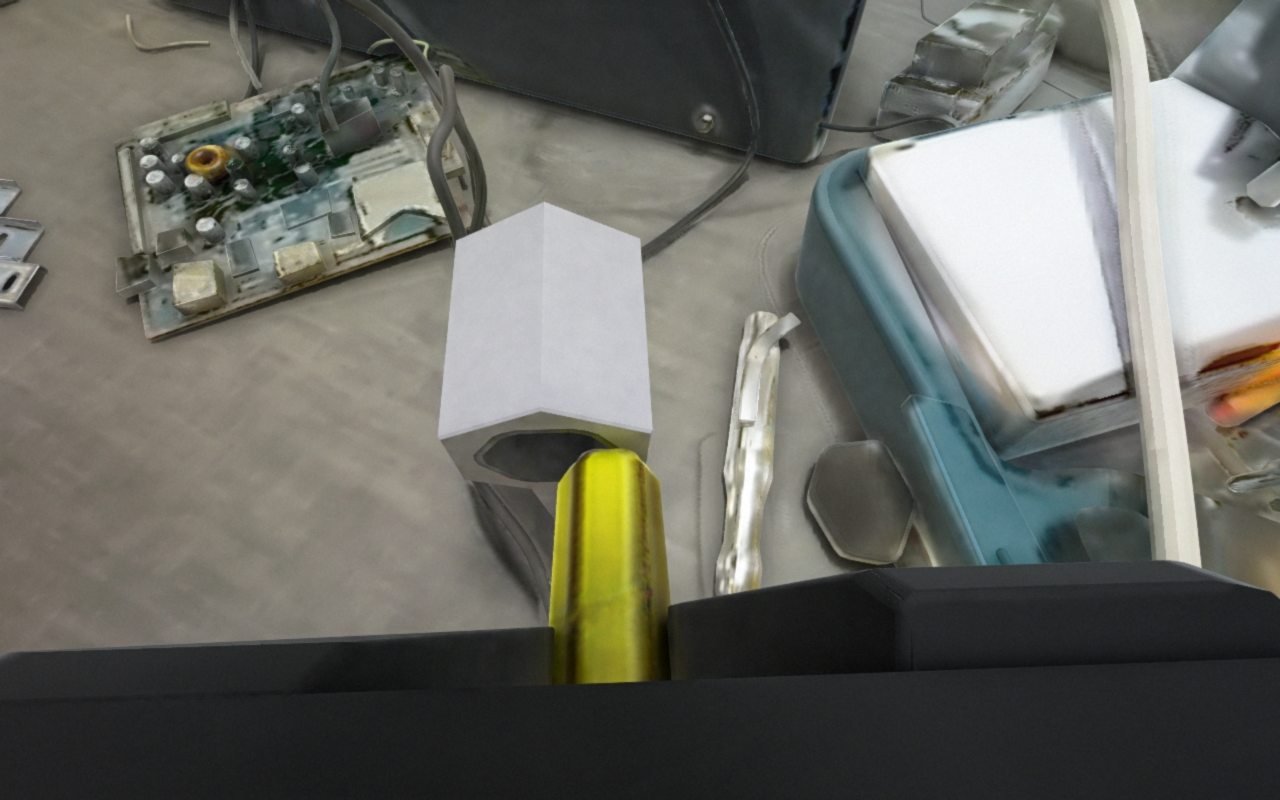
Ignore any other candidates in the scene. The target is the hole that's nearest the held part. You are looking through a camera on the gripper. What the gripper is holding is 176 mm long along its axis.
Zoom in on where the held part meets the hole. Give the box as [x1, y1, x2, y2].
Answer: [360, 230, 790, 660]
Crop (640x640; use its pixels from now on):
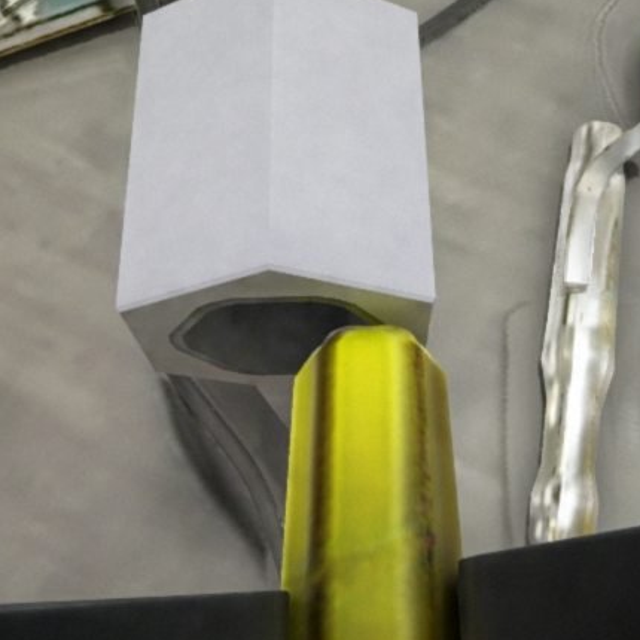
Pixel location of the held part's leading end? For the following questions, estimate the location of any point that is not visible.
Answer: [368, 345]
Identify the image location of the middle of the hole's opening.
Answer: [284, 339]
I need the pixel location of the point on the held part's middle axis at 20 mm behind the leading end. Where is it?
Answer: [372, 485]
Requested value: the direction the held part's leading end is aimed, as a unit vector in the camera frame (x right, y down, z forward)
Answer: [-0.06, -0.77, 0.64]
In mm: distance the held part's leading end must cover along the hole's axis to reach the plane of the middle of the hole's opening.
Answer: 1 mm
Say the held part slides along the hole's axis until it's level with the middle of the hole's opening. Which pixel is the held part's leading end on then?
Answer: [368, 337]
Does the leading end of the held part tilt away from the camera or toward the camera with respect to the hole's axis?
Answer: Away
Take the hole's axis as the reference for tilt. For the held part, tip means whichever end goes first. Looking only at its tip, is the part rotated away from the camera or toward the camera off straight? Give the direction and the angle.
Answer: Away from the camera, 14°
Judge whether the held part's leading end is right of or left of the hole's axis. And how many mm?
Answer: 11 mm right
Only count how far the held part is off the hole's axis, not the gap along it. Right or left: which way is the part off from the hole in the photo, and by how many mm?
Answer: Right, 11 mm
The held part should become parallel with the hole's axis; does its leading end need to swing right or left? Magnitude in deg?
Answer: 1° left
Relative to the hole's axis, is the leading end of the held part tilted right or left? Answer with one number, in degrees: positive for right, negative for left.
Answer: 1
